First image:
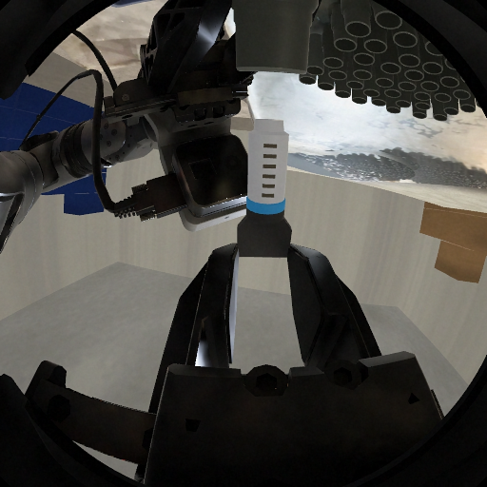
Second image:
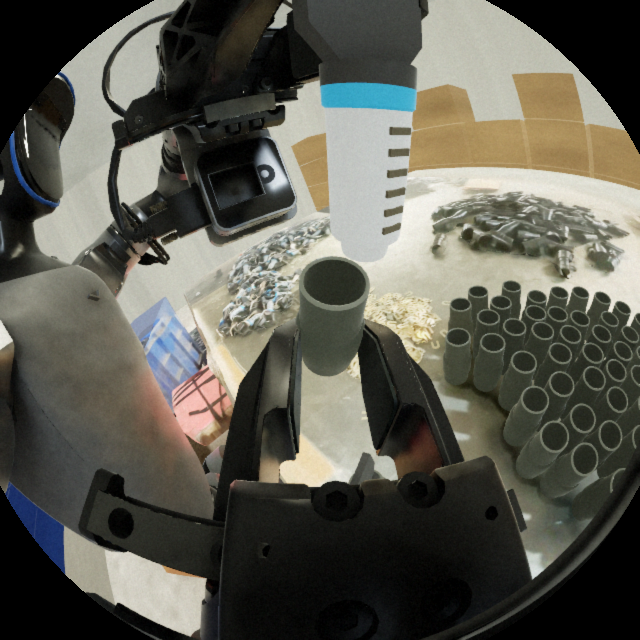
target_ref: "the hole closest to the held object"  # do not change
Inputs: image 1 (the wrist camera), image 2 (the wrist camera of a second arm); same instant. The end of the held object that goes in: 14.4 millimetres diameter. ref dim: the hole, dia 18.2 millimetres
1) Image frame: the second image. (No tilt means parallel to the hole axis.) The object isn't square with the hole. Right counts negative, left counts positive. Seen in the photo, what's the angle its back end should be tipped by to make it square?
-6°

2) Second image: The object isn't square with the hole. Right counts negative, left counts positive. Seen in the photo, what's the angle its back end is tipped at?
6°

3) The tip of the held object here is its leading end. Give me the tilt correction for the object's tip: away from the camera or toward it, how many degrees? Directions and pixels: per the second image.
Away from the camera, 6°

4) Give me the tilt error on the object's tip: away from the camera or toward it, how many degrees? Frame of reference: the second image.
Toward the camera, 6°

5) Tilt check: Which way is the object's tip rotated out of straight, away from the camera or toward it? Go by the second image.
The tip is rotated 6° toward the camera.

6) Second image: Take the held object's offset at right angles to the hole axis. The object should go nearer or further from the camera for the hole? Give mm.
Further, 5.7 mm.

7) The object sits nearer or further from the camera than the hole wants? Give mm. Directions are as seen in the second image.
Nearer, 5.7 mm.

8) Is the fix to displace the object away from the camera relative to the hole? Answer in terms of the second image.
Yes

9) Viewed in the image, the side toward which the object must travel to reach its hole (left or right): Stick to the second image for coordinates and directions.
Left

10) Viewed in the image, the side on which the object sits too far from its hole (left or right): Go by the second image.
Right
